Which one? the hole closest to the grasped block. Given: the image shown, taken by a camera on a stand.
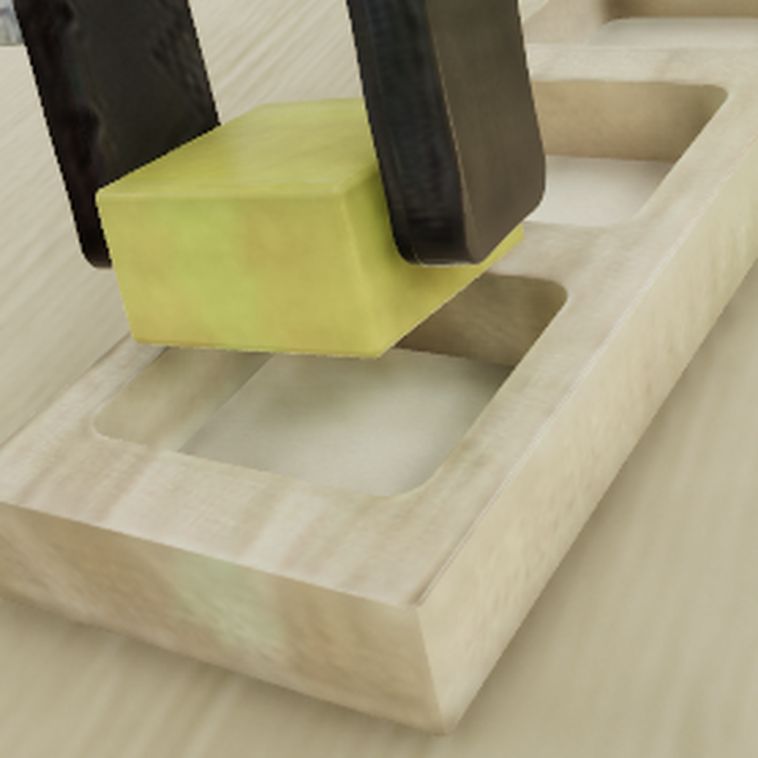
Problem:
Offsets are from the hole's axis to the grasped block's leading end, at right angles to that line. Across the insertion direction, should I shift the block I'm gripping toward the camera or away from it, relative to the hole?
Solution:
I should shift it toward the camera.

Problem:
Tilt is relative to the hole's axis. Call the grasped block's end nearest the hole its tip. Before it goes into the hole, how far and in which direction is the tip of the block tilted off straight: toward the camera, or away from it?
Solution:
9.1° toward the camera

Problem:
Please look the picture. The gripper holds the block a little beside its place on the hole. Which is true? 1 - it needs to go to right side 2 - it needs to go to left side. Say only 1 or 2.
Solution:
2

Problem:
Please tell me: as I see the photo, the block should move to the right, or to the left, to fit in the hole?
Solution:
To the left

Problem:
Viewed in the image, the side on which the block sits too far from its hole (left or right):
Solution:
Right

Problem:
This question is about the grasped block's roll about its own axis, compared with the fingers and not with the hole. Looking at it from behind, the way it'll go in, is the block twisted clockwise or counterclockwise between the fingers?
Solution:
clockwise

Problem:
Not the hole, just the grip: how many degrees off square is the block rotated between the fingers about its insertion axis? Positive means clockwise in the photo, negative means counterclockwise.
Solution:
5.2°

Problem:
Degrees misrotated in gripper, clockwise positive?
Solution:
+5.2°
